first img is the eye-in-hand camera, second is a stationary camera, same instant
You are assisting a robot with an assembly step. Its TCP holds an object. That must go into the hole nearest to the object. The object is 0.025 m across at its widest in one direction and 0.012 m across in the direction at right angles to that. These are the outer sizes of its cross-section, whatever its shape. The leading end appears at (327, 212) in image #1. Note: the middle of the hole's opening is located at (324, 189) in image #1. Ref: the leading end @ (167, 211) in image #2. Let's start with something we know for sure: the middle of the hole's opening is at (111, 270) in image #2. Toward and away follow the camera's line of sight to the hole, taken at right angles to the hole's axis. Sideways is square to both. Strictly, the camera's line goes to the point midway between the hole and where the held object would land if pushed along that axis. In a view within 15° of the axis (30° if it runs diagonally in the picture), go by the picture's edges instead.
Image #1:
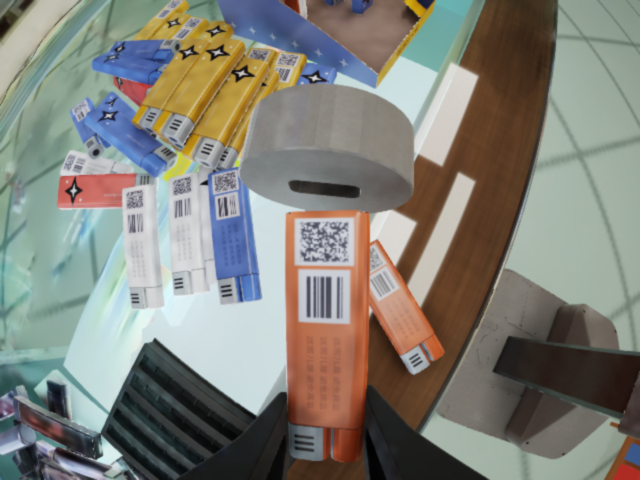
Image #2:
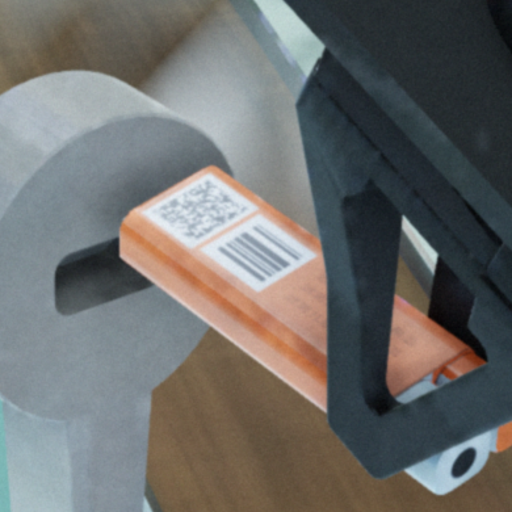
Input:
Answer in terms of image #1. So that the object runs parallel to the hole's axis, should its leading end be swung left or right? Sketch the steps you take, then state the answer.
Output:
Leading end at (327, 212)
50 mm back along its center line: (327, 373)
If it were straight, that would be at (307, 380)
The difference has a component of 19.8 px right
At about 3.32 px/mm, that's 19.8 / 3.32 = 6.0 mm
Its tail end leans asin(6.0 / 50) = 7° that way, so its leading end points left
So: Right
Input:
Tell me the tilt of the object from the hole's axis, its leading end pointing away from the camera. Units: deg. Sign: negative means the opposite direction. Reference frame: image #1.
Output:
-9
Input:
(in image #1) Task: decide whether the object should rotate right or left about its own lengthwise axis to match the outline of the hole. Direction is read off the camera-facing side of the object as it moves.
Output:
Right
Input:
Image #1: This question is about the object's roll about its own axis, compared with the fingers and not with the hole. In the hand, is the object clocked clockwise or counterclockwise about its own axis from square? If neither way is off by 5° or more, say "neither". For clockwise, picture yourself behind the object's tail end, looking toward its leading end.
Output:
Counterclockwise
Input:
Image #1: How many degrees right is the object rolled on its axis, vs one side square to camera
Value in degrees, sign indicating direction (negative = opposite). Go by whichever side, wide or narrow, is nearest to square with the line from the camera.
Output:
-10
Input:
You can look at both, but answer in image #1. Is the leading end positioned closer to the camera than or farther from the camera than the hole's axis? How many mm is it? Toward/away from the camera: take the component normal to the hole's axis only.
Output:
Closer, 17.7 mm
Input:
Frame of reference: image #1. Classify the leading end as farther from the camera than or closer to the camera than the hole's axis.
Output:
Closer
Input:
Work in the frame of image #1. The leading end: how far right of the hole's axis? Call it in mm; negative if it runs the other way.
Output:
1.9
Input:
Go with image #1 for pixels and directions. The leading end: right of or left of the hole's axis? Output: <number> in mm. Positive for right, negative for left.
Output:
1.9
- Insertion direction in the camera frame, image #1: [0.12, -0.97, 0.19]
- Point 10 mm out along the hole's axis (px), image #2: (142, 291)
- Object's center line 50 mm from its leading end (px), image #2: (357, 350)
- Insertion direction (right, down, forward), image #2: [-0.61, -0.33, 0.72]
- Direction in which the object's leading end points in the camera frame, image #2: [-0.68, -0.46, 0.58]
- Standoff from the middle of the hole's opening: 13.7 mm
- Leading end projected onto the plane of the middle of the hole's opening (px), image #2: (124, 183)
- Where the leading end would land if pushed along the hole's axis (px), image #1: (332, 171)
